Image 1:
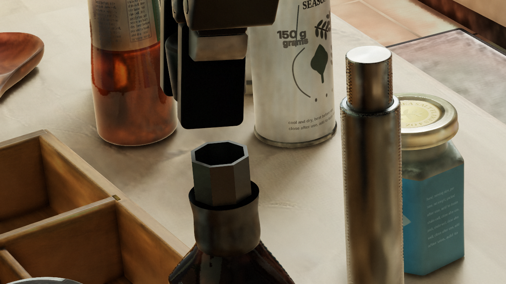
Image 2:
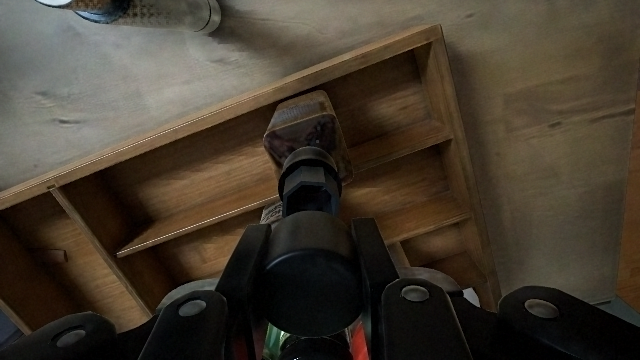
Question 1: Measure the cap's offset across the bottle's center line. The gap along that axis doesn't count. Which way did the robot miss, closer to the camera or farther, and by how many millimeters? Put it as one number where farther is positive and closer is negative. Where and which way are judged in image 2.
+1.6 mm
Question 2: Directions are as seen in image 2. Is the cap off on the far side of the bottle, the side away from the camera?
Yes
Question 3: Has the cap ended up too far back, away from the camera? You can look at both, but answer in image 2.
Yes
